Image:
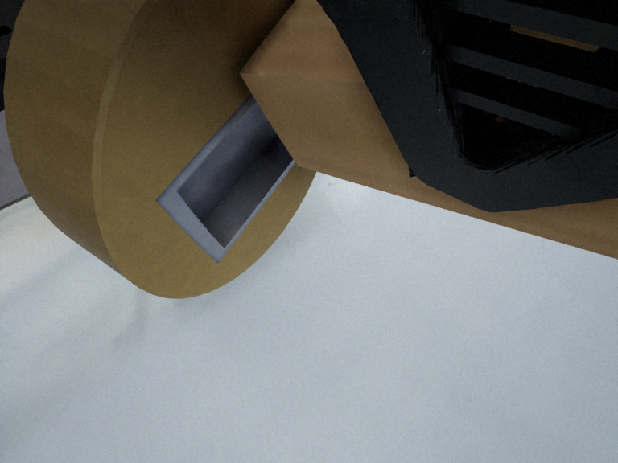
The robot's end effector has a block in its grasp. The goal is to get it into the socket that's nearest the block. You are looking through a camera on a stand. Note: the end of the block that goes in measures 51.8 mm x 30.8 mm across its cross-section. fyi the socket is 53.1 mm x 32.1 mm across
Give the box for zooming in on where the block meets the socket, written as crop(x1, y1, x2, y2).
crop(70, 0, 440, 370)
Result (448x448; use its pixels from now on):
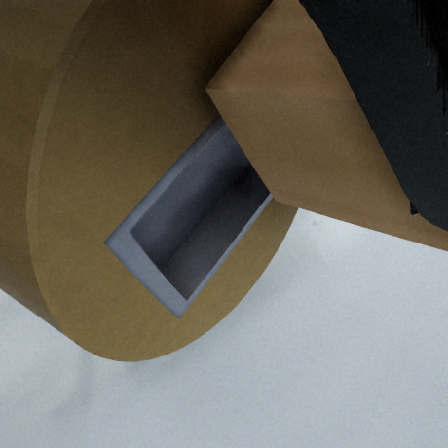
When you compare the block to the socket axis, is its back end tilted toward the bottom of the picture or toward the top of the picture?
up
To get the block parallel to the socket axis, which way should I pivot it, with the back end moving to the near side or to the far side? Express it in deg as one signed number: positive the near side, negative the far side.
-14
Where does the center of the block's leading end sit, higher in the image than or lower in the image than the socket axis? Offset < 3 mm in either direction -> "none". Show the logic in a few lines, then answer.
Leading end at x=308, y=64, socket at x=233, y=185
Gap along the axis ≈ 6.3 mm
Pushed straight in, it lands at x=283, y=56
Its miss has a component of 138.9 px toward the top of the picture
Scale that way ≈ 4.67 px/mm
Offset = 138.9 / 4.67 = 29.7 mm
Answer: higher
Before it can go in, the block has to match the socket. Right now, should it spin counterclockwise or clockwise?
clockwise
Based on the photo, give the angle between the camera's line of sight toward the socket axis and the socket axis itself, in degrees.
60
